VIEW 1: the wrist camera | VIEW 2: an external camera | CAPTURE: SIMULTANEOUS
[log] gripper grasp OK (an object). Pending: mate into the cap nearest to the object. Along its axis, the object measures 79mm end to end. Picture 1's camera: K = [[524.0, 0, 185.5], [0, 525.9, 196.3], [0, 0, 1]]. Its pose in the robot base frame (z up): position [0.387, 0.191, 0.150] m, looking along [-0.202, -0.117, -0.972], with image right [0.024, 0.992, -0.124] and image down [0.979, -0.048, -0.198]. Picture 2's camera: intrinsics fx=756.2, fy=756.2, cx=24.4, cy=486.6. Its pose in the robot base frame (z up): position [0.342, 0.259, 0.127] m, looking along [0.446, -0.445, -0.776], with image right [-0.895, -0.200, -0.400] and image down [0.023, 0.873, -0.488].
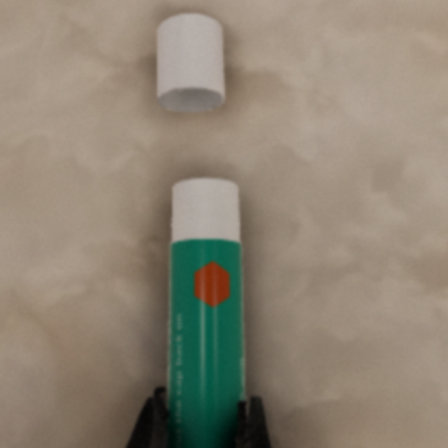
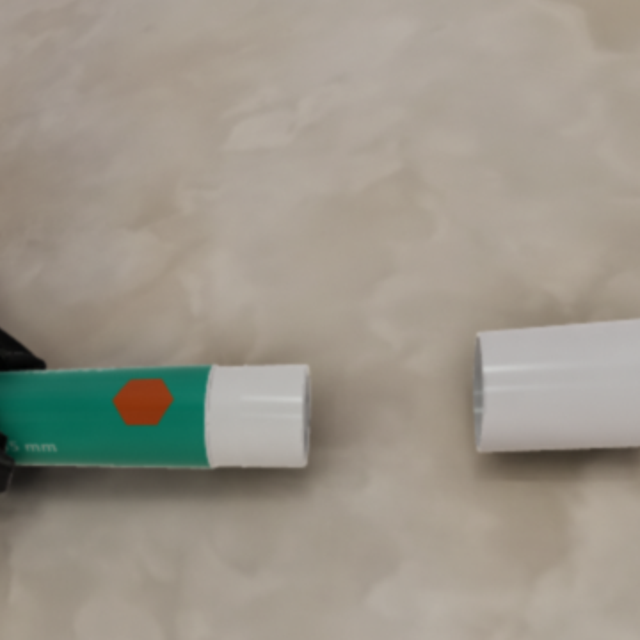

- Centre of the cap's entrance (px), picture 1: [190, 100]
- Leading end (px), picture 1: [205, 187]
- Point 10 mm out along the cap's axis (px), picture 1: [191, 133]
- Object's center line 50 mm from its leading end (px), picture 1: [206, 382]
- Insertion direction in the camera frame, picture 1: [-0.01, -0.98, 0.20]
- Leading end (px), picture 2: [307, 416]
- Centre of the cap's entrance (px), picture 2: [478, 392]
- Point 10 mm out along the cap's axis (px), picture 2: [409, 396]
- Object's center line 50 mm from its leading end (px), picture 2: [42, 417]
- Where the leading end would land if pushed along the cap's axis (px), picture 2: [479, 407]
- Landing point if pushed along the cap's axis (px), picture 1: [203, 97]

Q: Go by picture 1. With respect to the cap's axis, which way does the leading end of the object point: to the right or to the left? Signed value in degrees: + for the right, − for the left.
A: 1

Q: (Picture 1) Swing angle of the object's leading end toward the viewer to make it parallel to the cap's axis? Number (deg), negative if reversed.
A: 4

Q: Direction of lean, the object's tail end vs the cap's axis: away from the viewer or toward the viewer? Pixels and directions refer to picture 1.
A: Toward
